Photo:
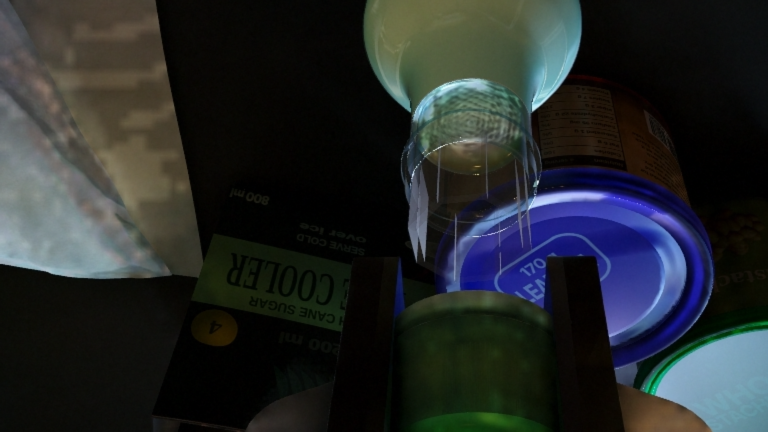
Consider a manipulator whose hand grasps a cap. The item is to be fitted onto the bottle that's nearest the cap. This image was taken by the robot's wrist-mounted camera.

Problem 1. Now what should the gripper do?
Tilt the cap's rear end 10° nearer to the camera, pivoting on its leading end. Move the cap 2 mm nearer to the camera. Then slide it straight on.
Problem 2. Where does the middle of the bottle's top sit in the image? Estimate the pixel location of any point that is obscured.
[470, 240]
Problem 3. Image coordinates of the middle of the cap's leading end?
[472, 337]
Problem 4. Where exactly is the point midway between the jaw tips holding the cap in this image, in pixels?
[473, 293]
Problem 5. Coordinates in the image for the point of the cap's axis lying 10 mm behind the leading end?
[474, 397]
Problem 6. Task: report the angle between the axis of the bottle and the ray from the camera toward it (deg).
43°
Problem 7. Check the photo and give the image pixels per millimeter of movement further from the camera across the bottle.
4.5
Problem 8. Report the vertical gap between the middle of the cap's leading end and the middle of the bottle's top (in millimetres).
20 mm
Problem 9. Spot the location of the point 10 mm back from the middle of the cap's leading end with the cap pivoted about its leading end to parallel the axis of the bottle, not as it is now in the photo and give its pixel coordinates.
[472, 391]
